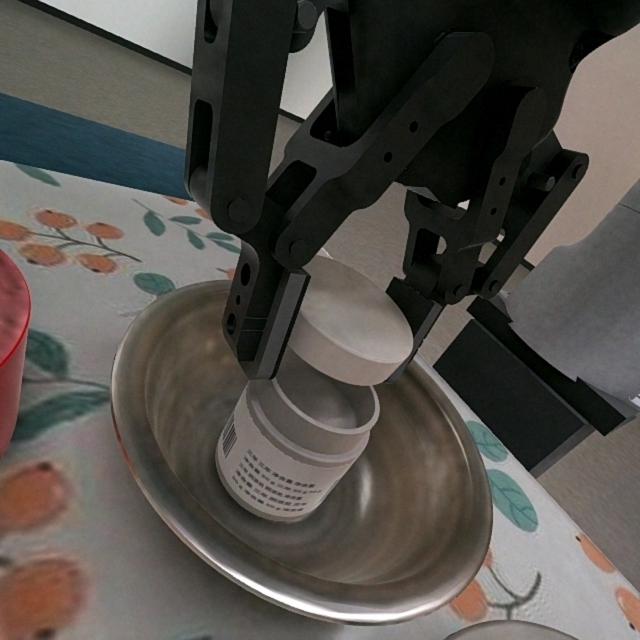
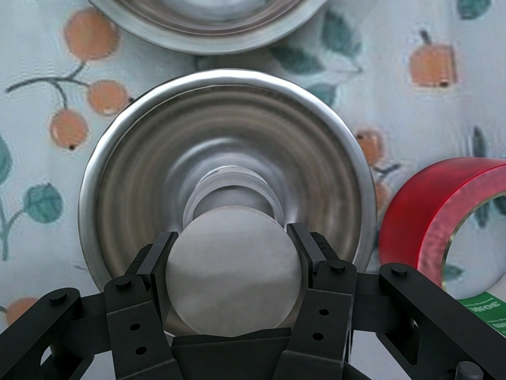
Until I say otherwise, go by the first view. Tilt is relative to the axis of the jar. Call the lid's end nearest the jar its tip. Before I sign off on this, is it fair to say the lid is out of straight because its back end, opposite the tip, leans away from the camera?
No
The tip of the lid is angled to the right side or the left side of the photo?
It is angled to the left side.
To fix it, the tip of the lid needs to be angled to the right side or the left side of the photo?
It needs to be angled to the right side.
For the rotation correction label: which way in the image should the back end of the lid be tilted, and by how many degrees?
Left, 5°
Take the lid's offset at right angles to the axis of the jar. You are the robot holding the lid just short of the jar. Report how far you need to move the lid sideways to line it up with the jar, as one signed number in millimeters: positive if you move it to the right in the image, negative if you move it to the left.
+8 mm
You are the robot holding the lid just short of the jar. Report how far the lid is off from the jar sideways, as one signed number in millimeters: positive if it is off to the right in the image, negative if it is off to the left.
-8 mm
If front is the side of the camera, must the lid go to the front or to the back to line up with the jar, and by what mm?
To the front, 9 mm.
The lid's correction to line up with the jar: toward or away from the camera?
Toward
